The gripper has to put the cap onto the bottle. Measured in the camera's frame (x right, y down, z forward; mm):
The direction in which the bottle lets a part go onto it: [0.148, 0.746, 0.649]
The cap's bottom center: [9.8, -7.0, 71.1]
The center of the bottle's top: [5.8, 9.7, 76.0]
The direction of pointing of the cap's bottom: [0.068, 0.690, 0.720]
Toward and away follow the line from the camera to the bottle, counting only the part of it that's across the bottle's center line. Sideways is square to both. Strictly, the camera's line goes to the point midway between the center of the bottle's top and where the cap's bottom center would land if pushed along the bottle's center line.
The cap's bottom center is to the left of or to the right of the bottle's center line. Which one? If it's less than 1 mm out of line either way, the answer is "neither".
Right

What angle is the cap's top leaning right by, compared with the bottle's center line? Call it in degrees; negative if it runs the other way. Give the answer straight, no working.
5

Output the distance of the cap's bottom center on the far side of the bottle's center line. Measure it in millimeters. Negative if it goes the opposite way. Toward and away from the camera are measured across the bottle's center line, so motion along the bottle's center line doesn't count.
7.3

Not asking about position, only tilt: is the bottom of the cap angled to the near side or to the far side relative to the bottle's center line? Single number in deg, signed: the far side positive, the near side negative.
5
